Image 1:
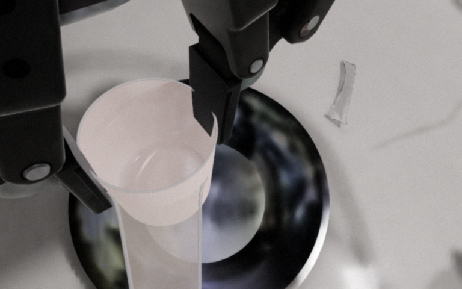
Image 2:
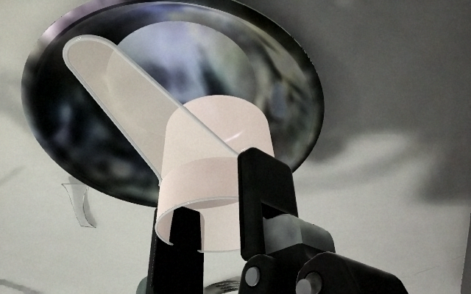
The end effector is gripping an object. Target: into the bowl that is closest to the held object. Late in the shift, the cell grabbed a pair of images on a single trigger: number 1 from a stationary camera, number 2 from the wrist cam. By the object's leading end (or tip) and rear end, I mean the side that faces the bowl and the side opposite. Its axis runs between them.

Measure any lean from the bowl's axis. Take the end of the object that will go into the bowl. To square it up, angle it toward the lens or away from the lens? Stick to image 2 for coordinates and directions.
Away from the lens
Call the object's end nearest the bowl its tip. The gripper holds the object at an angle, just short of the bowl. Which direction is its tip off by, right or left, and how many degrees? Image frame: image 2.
Left, 2 degrees
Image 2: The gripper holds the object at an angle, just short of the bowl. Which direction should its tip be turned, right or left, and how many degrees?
Right, 2 degrees
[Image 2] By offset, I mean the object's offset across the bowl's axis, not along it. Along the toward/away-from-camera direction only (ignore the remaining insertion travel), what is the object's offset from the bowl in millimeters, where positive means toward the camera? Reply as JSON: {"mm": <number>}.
{"mm": 7.0}
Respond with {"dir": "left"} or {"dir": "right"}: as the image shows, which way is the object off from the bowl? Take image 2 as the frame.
{"dir": "right"}
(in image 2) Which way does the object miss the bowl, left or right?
right
